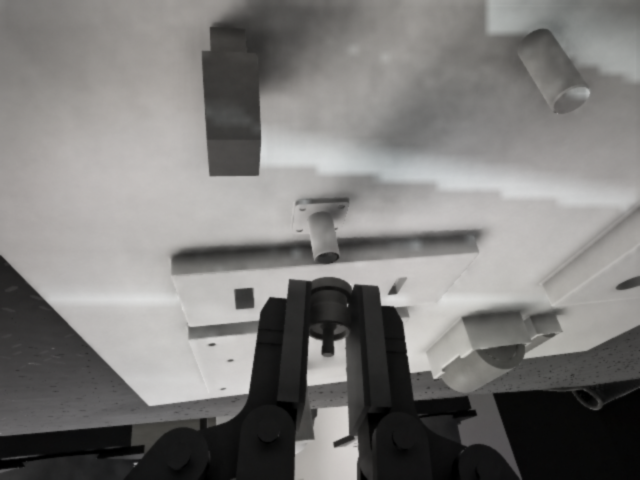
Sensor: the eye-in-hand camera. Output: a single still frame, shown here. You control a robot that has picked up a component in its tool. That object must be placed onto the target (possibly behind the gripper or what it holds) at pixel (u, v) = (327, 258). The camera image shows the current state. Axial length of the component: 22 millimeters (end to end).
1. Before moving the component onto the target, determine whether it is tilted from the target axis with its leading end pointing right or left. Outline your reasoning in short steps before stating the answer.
Leading end at [328, 288]
20 mm back along its center line: [327, 348]
If it were straight, that would be at [339, 350]
The difference has a component of 11.3 px left
At about 3.41 px/mm, that's 11.3 / 3.41 = 3.3 mm
Its tail end leans asin(3.3 / 20) = 9° that way, so its leading end points right
=> right
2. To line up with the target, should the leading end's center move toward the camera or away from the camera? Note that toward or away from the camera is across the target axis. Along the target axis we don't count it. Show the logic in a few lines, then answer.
Leading end at [328, 288], target at [327, 258]
Gap along the axis ≈ 7.2 mm
Pushed straight on, it lands at [325, 268]
Its miss has a component of 9.8 px away from the camera
Scale that way ≈ 1.44 px/mm
Offset = 9.8 / 1.44 = 6.8 mm
=> toward
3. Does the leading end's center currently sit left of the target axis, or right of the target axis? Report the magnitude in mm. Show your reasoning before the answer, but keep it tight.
Leading end at [328, 288], target at [327, 258]
Gap along the axis ≈ 7.2 mm
Pushed straight on, it lands at [325, 268]
Its miss has a component of 3.5 px left
Scale that way ≈ 3.12 px/mm
Offset = 3.5 / 3.12 = 1.1 mm
=> left, 1.1 mm
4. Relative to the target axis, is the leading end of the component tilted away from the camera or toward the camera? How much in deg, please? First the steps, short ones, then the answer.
If it were straight, the component would be seen about 66° from end-on
It's seen about 59° from end-on
Its tail end leans 66 - 59 = 7° toward the camera, so its leading end points away from the camera
=> away, 7°
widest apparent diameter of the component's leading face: 47 px
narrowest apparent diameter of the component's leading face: 24 px
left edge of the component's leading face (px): [305, 289]
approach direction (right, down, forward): [-0.15, -0.85, 0.51]
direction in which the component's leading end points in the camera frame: [0.03, -0.79, 0.61]
